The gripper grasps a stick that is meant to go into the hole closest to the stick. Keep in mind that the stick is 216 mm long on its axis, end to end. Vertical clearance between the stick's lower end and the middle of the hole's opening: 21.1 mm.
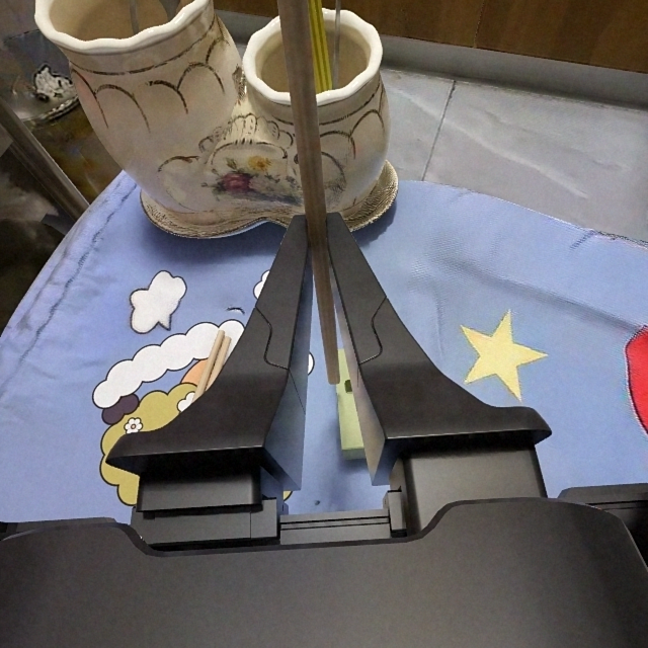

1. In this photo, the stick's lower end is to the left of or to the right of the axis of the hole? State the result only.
left
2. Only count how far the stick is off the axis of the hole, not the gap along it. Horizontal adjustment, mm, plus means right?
9.1 mm
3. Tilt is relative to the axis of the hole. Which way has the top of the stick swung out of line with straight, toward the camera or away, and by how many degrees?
Away from the camera, 2°
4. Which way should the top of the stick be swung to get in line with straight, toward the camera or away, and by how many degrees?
Toward the camera, 2°
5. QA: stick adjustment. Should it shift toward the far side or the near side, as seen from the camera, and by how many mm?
Far side, 1.3 mm
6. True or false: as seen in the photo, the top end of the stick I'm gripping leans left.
False
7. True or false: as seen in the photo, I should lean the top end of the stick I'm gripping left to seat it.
True
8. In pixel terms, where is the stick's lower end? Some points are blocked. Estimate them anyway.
(334,379)
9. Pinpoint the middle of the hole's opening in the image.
(352,386)
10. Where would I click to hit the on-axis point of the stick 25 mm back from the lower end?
(332,360)
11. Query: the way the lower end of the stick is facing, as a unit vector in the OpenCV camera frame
[0.06, 0.46, 0.89]
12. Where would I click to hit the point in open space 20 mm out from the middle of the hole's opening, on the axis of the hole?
(351,374)
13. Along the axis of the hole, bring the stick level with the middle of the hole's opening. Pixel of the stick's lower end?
(336,390)
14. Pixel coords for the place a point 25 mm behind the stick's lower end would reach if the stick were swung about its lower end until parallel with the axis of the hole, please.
(330,362)
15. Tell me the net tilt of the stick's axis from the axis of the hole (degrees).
3
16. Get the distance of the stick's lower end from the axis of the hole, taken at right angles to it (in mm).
9.2
